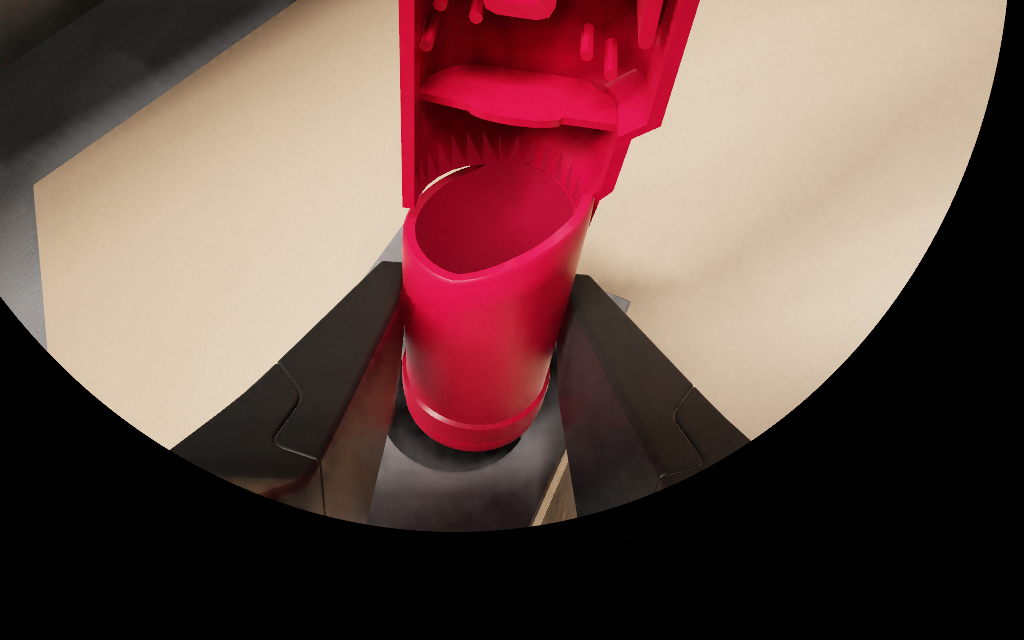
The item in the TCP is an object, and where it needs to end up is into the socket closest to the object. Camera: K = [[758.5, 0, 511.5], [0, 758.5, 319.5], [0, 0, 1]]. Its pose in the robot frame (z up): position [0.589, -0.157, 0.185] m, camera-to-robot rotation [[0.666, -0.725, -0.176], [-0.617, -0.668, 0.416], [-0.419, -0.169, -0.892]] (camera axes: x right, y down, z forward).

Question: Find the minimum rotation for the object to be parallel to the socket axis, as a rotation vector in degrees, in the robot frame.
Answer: [0, -1, 0]

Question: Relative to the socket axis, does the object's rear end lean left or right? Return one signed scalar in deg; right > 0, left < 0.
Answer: +1

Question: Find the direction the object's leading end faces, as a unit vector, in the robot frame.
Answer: [-0.63, 0.01, -0.77]

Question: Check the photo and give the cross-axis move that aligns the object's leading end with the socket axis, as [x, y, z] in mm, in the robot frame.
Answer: [-3.1, 0.2, 2.4]

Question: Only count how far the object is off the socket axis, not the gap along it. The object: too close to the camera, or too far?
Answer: Too far
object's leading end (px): (473, 391)
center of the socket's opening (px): (456, 402)
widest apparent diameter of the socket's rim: 151 px
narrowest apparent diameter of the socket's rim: 132 px
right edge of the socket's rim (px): (530, 406)
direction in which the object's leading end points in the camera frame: [-0.10, 0.59, 0.80]

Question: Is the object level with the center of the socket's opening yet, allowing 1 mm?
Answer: yes
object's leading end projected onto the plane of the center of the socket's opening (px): (473, 392)
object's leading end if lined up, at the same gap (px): (456, 400)
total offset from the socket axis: 4.0 mm
